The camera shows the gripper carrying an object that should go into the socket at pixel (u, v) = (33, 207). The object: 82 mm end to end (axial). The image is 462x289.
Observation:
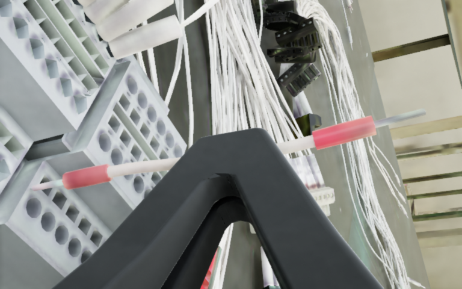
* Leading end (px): (33, 188)
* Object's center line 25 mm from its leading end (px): (138, 167)
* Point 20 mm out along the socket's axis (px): (107, 194)
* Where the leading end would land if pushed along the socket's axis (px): (29, 188)
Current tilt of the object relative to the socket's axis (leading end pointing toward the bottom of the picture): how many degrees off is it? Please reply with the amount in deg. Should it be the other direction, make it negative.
0
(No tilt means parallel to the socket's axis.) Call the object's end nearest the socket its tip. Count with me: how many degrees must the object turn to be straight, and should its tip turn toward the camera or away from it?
11 degrees, away from the camera.
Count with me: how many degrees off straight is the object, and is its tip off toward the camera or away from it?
11 degrees, toward the camera.
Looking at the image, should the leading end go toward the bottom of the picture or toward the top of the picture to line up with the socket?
Down
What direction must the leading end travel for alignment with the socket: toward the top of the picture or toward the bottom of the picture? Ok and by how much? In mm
4.2 mm down
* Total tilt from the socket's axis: 11°
